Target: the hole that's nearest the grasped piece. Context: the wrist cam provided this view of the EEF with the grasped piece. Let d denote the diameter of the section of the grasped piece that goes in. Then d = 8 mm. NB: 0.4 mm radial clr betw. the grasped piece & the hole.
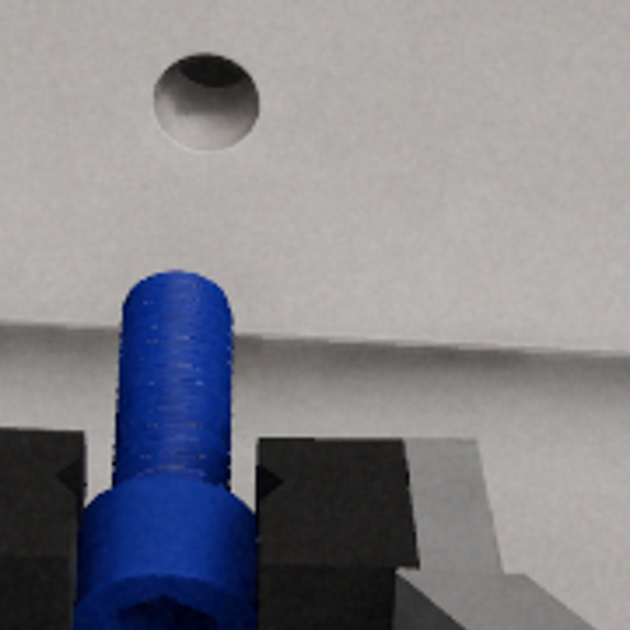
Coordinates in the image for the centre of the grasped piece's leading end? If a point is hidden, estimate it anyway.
[177, 309]
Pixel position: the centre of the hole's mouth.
[206, 104]
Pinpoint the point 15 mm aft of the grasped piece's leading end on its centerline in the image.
[171, 471]
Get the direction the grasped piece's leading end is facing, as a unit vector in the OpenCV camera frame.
[0.05, -0.67, 0.74]
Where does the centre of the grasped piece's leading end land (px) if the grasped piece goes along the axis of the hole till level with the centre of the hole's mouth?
[207, 122]
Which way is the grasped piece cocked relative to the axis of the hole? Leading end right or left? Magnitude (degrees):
5° left
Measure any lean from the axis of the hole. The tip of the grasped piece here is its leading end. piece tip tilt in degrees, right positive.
-5
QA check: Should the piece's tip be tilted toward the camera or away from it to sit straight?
The tip should be tilted 18° away from the camera.
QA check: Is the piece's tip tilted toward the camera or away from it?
The tip is tilted 18° toward the camera.
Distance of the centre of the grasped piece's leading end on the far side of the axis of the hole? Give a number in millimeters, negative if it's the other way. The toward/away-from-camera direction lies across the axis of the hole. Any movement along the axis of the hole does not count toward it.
1.7
